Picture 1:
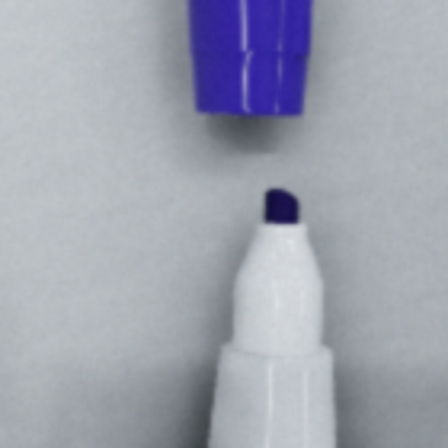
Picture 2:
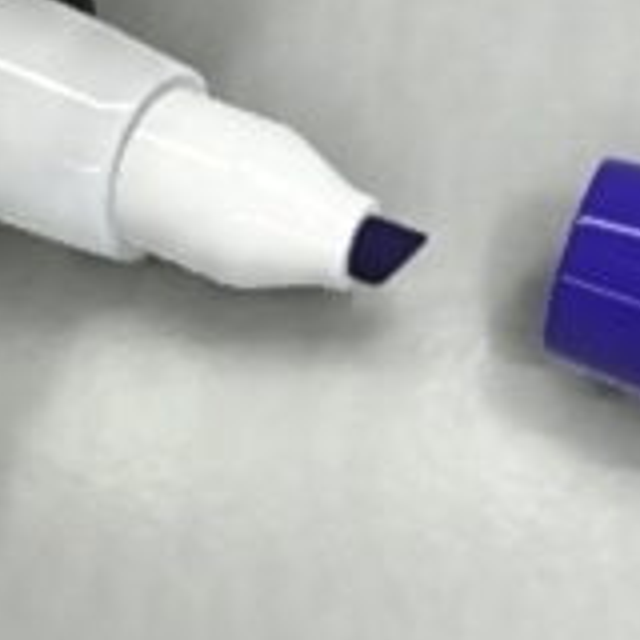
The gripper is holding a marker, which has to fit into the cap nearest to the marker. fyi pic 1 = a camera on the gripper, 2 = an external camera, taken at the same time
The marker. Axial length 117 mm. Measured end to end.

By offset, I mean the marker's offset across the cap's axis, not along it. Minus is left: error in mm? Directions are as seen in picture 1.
4.3 mm
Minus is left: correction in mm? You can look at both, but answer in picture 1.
-4.3 mm
